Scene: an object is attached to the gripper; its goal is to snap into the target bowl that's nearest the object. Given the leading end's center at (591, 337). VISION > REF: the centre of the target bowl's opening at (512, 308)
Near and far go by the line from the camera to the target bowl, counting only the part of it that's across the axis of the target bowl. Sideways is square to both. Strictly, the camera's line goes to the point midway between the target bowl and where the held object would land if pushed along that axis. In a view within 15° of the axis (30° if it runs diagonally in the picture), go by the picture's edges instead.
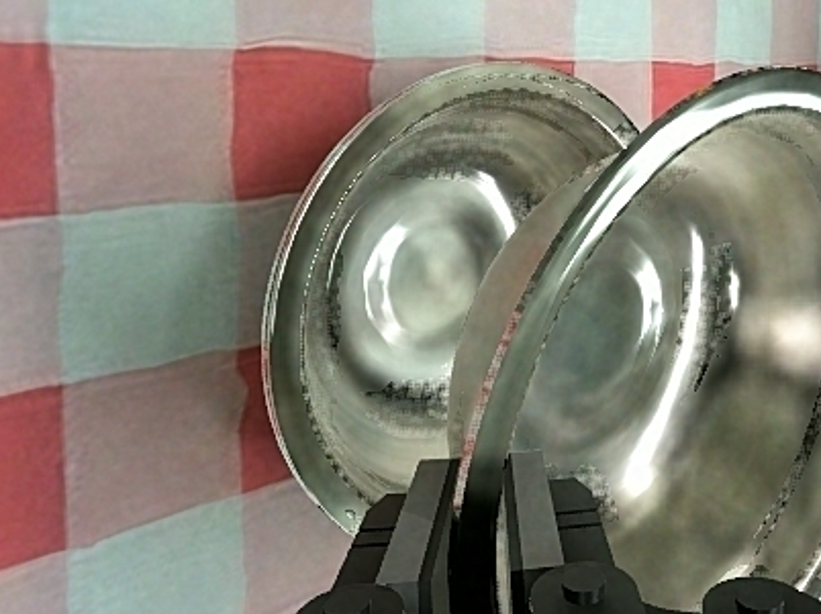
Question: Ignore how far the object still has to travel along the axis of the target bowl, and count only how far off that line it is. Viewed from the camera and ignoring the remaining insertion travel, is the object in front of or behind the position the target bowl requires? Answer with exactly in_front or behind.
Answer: in_front
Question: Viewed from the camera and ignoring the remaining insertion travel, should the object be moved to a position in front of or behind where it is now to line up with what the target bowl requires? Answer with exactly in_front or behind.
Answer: behind
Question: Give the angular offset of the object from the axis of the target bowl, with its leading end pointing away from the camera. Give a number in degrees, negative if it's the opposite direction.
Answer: -4.6
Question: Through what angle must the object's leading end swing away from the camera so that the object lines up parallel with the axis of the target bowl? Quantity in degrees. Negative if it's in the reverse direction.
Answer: 4.6
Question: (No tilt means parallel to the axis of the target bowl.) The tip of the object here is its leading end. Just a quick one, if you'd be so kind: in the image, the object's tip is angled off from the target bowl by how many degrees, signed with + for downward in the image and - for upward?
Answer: -6.1°
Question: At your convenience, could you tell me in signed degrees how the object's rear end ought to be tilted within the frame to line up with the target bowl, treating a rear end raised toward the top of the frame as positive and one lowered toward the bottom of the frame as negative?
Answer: +6.1°
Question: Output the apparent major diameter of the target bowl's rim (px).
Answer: 457
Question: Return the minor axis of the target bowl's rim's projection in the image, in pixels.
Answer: 348
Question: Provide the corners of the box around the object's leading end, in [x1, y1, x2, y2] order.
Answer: [461, 185, 691, 490]
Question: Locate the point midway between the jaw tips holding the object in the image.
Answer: (481, 534)
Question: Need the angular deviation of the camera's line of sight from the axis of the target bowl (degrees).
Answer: 38.8
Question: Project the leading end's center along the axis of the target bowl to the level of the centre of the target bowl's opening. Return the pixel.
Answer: (494, 304)
